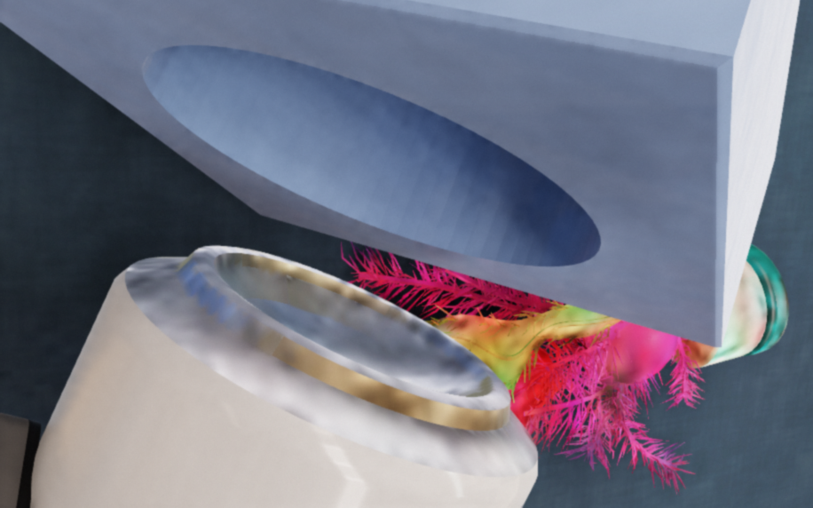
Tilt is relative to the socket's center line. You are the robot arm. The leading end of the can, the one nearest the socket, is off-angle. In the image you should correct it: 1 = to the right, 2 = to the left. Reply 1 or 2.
2
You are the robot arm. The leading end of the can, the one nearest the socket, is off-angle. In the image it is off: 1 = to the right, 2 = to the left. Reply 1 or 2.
1
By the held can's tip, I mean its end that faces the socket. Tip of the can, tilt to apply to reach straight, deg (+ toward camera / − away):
-18.0°
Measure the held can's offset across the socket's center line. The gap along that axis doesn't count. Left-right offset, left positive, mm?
-6 mm
